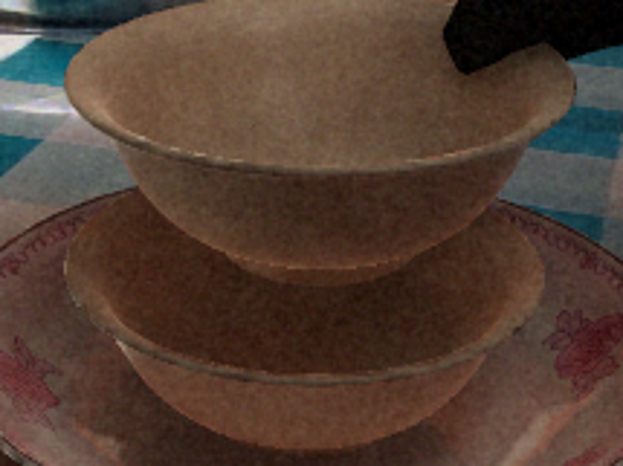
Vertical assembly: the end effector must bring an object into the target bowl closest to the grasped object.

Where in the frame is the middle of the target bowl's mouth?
[308, 255]

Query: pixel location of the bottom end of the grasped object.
[320, 238]

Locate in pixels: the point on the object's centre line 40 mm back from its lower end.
[321, 81]

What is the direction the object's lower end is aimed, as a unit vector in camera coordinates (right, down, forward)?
[-0.01, 0.84, 0.54]

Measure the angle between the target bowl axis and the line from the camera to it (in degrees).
63°

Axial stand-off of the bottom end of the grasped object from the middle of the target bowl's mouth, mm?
2.9 mm

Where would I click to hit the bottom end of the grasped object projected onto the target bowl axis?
[308, 245]

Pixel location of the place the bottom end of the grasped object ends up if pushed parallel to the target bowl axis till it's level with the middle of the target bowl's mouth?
[320, 249]

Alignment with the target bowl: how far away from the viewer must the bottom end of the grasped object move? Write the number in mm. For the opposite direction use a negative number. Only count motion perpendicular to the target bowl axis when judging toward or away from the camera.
-3.5

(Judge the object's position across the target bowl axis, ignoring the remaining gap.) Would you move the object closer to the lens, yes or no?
Yes
